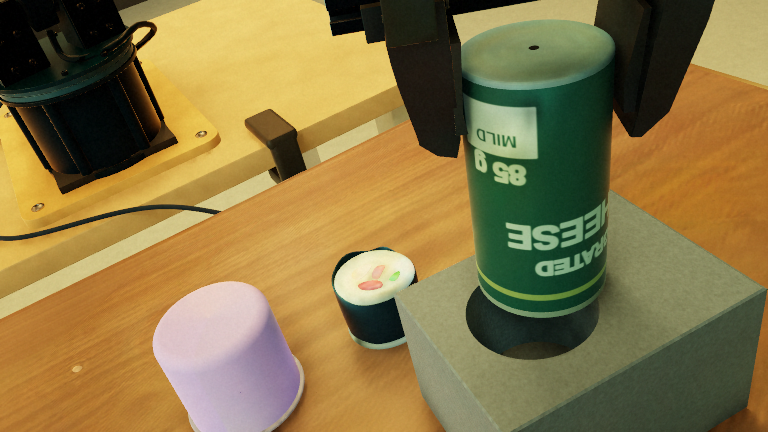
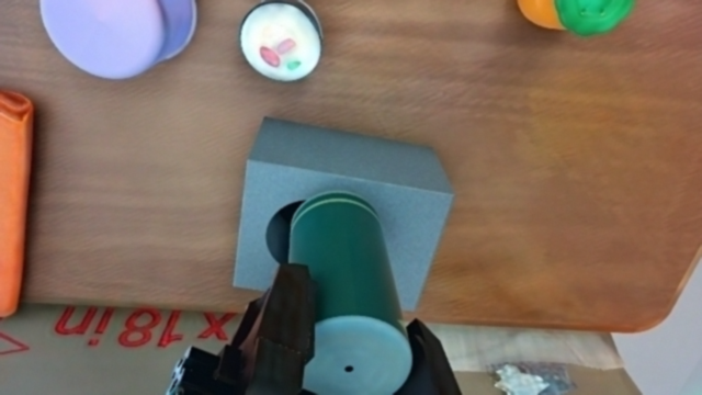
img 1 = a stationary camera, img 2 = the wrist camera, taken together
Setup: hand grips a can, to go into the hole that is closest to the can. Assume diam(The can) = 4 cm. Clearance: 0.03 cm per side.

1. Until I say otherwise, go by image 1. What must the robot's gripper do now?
Tilt the can's back end 2.7 degrees left, pivoting on its leading end. Move the can 4.1 mm left and 12.7 mm to the near side. Then push it straight in.
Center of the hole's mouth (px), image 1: (530, 308)
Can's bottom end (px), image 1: (540, 274)
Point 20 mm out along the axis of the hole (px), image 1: (525, 260)
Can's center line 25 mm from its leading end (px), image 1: (538, 212)
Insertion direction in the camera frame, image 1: [0.21, 0.79, 0.58]
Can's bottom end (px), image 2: (336, 228)
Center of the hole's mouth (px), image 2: (310, 239)
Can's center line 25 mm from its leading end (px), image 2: (339, 263)
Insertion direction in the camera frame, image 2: [-0.03, -0.47, 0.88]
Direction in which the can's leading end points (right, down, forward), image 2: [-0.07, -0.49, 0.87]
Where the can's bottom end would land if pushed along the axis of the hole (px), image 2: (336, 226)
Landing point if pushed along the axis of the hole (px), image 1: (540, 279)
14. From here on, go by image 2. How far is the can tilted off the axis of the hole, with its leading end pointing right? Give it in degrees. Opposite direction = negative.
-2.5
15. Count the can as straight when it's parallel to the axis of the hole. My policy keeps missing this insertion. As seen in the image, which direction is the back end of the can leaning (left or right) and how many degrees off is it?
Right, 2.5 degrees
